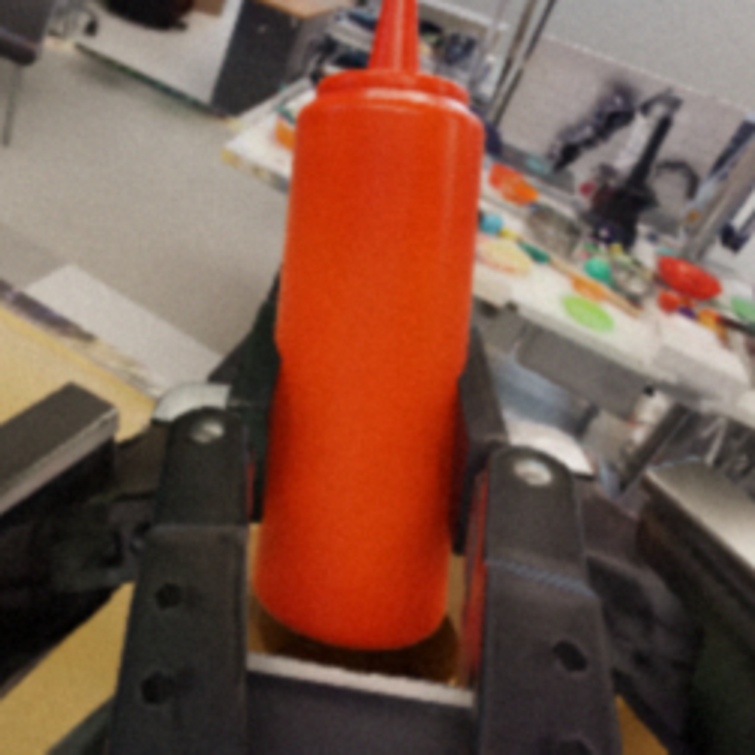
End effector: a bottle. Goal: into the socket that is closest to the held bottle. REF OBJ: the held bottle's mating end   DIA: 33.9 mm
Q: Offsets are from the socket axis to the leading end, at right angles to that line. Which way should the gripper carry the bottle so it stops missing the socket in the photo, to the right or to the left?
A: It should carry it to the right.
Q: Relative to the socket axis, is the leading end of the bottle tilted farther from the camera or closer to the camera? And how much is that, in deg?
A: 10° closer
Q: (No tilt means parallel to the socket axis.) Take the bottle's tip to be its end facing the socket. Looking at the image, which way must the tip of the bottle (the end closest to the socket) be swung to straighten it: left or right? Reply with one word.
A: left
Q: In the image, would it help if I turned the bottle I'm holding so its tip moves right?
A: No
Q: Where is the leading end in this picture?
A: [346, 600]
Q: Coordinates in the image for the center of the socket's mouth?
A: [356, 623]
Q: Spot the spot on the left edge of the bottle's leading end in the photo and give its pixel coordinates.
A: [254, 583]
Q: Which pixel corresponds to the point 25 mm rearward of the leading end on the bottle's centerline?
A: [359, 454]
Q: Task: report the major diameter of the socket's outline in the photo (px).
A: 210
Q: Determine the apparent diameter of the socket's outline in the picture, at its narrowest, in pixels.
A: 141
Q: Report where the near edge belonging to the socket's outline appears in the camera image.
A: [347, 705]
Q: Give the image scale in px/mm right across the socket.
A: 5.8
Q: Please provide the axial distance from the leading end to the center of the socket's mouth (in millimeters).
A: 3.7
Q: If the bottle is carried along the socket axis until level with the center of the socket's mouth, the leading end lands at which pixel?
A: [343, 620]
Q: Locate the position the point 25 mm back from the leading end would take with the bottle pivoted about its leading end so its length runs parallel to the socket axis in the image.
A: [362, 464]
